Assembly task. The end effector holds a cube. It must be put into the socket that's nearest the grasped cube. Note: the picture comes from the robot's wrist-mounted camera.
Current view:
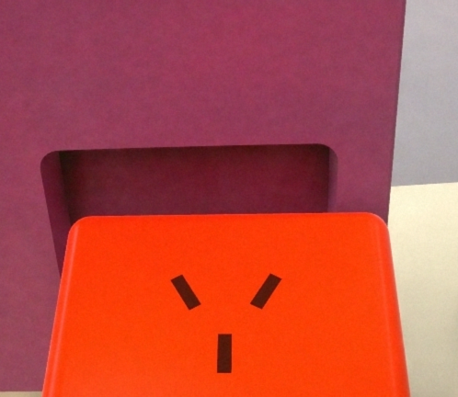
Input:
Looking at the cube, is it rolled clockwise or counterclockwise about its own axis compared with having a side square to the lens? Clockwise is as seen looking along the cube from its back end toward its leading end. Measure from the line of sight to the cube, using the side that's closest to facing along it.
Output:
Counterclockwise

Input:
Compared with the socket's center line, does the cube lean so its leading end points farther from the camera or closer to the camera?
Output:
Closer

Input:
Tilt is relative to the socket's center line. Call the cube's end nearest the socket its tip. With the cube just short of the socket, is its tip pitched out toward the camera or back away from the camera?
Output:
Out toward the camera

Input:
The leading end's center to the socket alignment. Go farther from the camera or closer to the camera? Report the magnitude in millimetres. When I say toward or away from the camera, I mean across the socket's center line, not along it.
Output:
0 mm

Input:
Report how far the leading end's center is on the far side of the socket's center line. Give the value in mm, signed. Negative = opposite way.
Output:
0
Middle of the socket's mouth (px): [196, 265]
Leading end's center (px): [233, 290]
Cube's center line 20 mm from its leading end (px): [232, 374]
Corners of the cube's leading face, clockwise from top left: [75, 210], [381, 206], [357, 354], [117, 356]
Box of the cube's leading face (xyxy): [75, 206, 381, 356]
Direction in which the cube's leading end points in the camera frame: [0.01, -0.78, 0.63]
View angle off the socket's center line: 38°
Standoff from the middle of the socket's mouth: 9 mm
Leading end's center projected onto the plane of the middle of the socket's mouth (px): [233, 266]
